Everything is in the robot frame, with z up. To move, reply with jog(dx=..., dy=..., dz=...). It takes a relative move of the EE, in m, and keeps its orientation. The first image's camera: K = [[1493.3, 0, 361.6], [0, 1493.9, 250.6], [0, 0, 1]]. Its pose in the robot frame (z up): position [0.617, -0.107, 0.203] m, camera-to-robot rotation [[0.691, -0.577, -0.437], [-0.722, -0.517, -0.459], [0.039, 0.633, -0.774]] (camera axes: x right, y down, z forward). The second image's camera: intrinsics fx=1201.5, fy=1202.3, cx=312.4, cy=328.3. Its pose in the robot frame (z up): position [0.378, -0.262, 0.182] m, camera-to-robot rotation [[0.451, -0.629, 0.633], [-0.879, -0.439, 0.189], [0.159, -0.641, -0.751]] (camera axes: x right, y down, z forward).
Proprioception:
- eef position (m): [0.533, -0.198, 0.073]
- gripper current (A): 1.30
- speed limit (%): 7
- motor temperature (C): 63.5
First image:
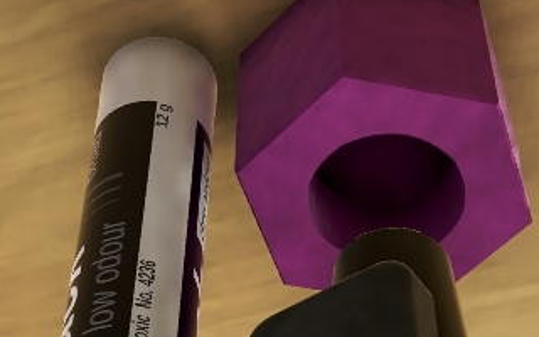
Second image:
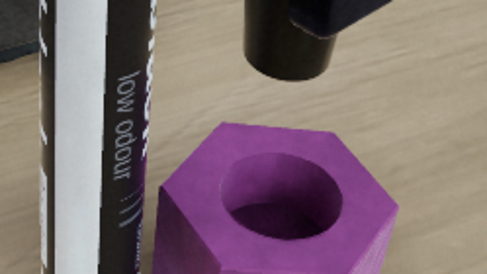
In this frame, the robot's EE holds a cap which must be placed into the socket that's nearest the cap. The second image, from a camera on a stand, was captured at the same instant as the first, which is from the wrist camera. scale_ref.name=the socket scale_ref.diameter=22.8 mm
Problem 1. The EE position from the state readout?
[0.533, -0.198, 0.073]
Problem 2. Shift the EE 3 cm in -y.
jog(dx=0.000, dy=-0.030, dz=0.000)
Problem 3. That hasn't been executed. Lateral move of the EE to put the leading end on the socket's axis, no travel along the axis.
jog(dx=-0.005, dy=-0.006, dz=0.000)
